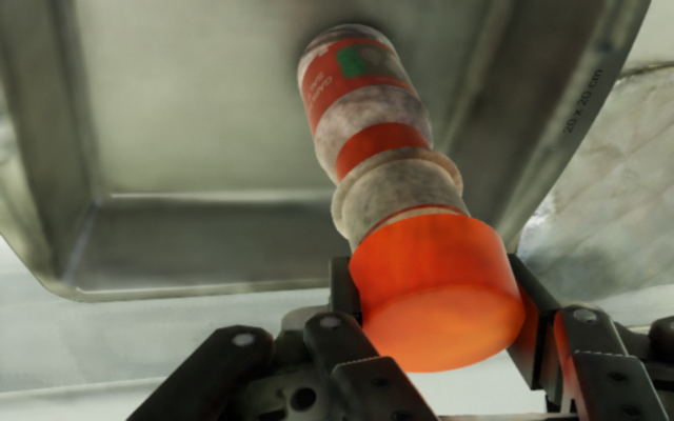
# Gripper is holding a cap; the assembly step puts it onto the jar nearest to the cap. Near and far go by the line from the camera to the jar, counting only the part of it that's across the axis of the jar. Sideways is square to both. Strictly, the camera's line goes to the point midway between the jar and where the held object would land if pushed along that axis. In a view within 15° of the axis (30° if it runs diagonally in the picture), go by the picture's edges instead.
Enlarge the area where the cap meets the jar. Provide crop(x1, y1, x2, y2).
crop(330, 110, 590, 370)
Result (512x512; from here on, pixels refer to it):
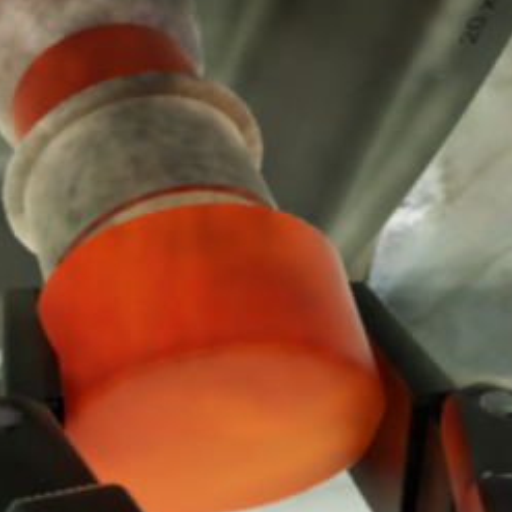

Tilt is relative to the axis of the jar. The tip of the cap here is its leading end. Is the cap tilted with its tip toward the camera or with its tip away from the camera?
It's tilted 2° with its tip toward the camera.

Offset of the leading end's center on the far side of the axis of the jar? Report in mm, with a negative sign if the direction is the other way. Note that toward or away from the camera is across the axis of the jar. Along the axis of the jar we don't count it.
-8.9

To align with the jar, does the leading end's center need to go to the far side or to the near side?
far side

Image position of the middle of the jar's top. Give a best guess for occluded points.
x=171, y=275

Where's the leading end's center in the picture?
x=188, y=302

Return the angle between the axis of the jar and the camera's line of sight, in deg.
51°

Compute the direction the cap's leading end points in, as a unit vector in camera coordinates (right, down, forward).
[-0.06, -0.74, 0.67]

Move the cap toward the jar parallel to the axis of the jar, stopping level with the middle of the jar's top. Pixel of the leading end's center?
x=162, y=238
